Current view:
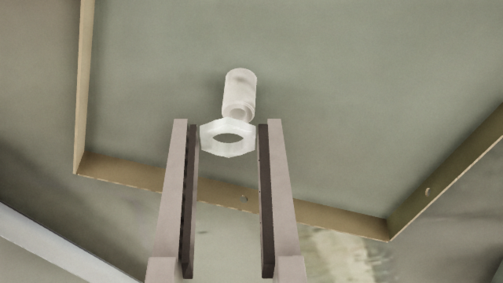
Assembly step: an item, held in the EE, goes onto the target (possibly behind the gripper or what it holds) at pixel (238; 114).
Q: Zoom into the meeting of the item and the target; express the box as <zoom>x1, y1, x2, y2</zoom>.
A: <zoom>180, 80, 280, 180</zoom>
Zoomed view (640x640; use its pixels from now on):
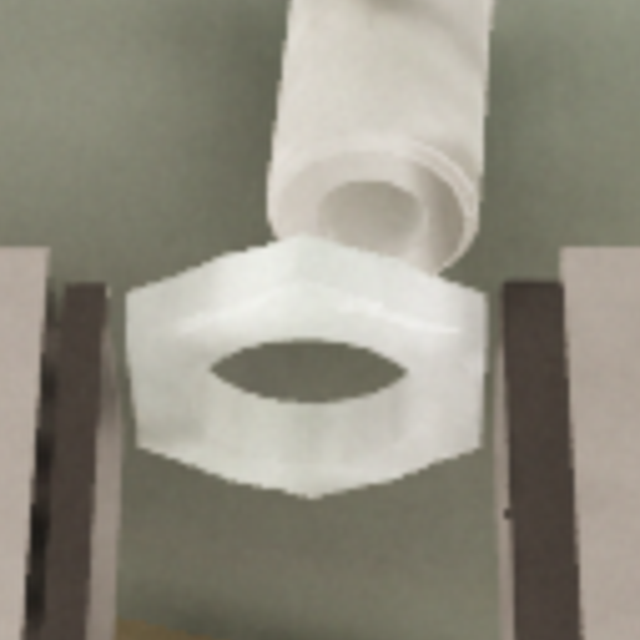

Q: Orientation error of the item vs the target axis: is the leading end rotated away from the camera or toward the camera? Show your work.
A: Leading end at [308, 341]
10 mm back along its center line: [305, 516]
If it were straight, that would be at [292, 495]
The difference has a component of 21.6 px away from the camera
At about 13.5 px/mm, that's 21.6 / 13.5 = 1.6 mm
Its back end leans asin(1.6 / 10) = 9° that way, so its leading end points toward the camera
=> toward

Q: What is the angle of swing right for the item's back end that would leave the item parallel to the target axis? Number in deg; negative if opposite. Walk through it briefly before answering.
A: Leading end at [308, 341]
10 mm back along its center line: [305, 516]
If it were straight, that would be at [292, 495]
The difference has a component of 15.0 px right
At about 21.06 px/mm, that's 15.0 / 21.06 = 0.7 mm
Its back end leans asin(0.7 / 10) = 4° that way, so its leading end points left
=> -4

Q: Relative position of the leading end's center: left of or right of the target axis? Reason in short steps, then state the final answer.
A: Leading end at [308, 341], target at [372, 220]
Gap along the axis ≈ 8.9 mm
Pushed straight on, it lands at [322, 215]
Its miss has a component of 50.8 px left
Scale that way ≈ 19.46 px/mm
Offset = 50.8 / 19.46 = 2.6 mm
=> left
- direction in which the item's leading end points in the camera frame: [-0.01, -0.84, 0.54]
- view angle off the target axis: 45°
